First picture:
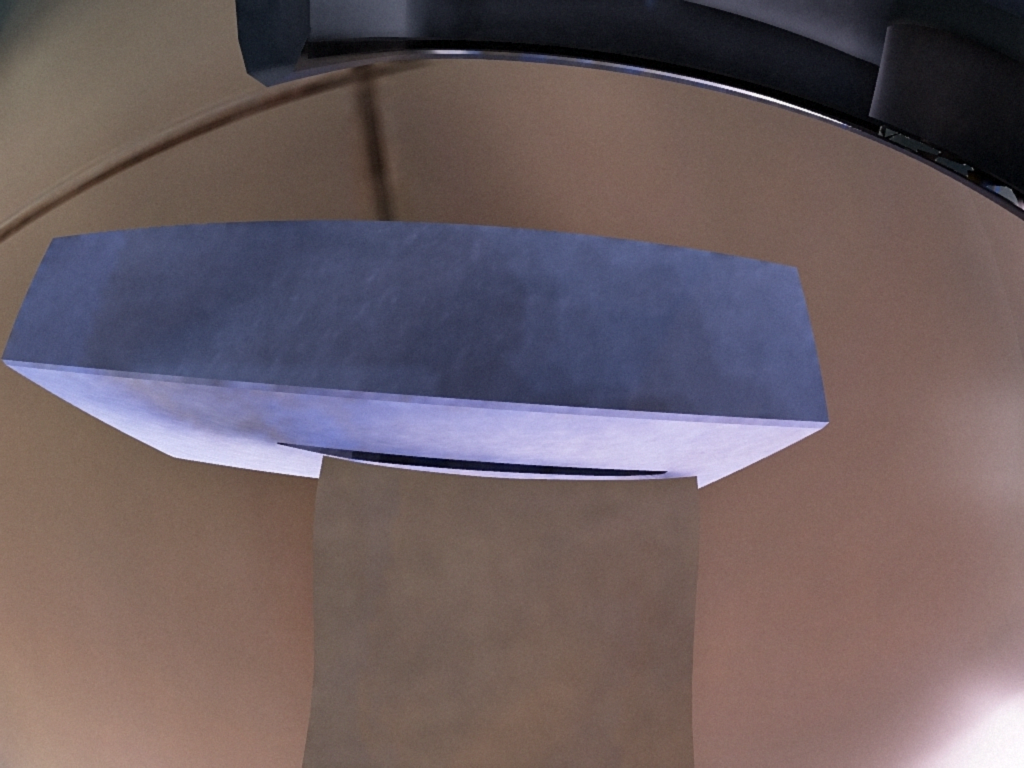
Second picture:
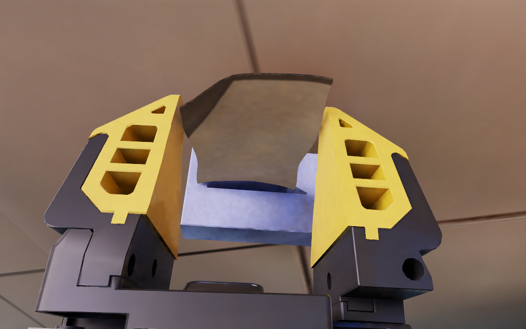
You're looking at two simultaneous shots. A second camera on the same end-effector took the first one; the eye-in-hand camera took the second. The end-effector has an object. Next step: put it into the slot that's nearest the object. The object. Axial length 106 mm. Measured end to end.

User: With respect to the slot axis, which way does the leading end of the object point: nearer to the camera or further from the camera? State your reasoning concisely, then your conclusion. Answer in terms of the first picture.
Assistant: If it were straight, the object would be seen about 78° from end-on
It's seen about 70° from end-on
Its back end leans 78 - 70 = 8° nearer to the camera, so its leading end points further from the camera
So: Further
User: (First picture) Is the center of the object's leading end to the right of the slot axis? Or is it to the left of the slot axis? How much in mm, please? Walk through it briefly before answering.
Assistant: Leading end at [512, 471], slot at [468, 465]
Gap along the axis ≈ 0.2 mm
Pushed straight in, it lands at [512, 469]
Its miss has a component of 44.2 px to the right
Scale that way ≈ 6.78 px/mm
Offset = 44.2 / 6.78 = 6.5 mm
So: Right, 6.5 mm
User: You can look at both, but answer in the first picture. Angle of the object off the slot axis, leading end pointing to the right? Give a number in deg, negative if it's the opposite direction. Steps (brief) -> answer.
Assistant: Leading end at [512, 471]
30 mm back along its center line: [500, 677]
If it were straight, that would be at [501, 673]
The difference has a component of 2.1 px to the left
At about 7.31 px/mm, that's 2.1 / 7.31 = 0.3 mm
Its back end leans asin(0.3 / 30) = 1° that way, so its leading end points to the right
So: 1
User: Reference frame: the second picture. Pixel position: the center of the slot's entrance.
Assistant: [257, 185]
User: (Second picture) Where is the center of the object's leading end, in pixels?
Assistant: [246, 183]
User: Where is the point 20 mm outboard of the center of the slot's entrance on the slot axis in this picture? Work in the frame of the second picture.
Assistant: [260, 168]
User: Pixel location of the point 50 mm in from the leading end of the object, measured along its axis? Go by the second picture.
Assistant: [252, 146]
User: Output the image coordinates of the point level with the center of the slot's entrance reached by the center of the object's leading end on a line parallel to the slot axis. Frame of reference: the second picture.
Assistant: [246, 183]
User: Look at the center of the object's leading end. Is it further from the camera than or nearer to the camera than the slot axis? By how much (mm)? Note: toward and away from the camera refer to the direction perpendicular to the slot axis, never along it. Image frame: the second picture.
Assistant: Further, 0.4 mm
